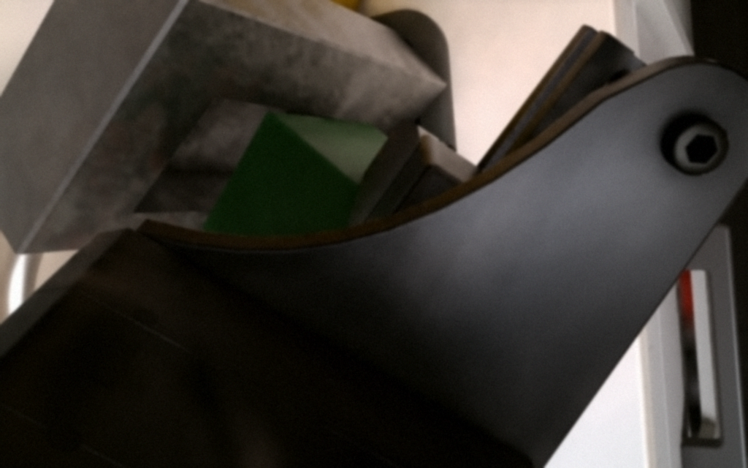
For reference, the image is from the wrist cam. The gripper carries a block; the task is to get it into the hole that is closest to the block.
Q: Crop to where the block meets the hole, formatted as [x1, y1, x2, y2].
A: [0, 0, 450, 450]
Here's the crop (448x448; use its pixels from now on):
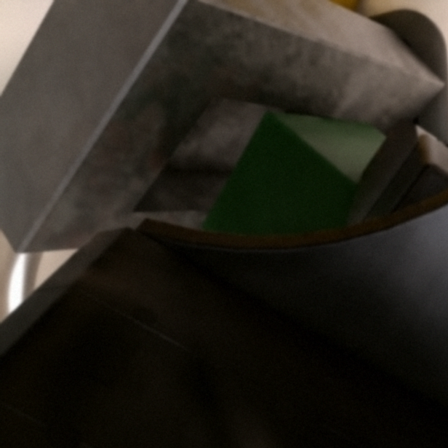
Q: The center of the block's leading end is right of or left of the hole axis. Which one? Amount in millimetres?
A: Right, 6.3 mm
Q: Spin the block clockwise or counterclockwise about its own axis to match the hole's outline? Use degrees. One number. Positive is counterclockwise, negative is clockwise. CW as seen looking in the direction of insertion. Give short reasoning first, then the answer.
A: Across its leading end, its midline runs from (261, 219) to (323, 116)
Matched to the hole, that would run from (261, 219) to (323, 116)
So it's rolled about 0°
Answer: 0
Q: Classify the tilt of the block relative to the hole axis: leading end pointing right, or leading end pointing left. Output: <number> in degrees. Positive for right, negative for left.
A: -9
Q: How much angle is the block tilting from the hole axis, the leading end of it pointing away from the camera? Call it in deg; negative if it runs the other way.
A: +1
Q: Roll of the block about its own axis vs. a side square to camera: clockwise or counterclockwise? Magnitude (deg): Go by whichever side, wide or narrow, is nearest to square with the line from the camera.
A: Counterclockwise, 21 degrees
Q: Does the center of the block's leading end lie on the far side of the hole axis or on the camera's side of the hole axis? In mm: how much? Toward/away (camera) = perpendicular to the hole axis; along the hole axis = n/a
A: Camera's side, 3.0 mm
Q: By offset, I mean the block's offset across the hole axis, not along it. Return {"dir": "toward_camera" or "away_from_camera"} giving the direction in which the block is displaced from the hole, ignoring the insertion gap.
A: {"dir": "toward_camera"}
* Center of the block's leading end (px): (291, 169)
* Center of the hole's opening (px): (245, 161)
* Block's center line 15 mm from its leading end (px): (344, 215)
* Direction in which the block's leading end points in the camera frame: [-0.73, -0.62, 0.30]
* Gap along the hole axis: 9.3 mm
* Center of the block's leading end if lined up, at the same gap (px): (271, 193)
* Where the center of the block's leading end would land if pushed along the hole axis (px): (265, 137)
